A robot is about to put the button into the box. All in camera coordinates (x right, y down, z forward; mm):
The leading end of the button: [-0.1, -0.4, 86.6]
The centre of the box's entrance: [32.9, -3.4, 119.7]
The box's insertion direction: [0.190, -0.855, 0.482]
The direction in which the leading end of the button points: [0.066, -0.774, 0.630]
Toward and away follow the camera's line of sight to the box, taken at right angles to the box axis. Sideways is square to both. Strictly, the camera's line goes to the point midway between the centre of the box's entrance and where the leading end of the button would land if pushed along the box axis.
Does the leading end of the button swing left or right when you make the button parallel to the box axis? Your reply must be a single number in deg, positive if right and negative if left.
8
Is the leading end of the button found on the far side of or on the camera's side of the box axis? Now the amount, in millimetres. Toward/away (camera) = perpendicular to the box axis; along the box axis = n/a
29.3 mm to the camera's side
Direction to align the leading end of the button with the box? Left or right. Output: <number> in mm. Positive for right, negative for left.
26.8
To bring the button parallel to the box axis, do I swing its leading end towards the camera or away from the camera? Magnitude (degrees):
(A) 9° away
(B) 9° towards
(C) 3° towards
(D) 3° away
B
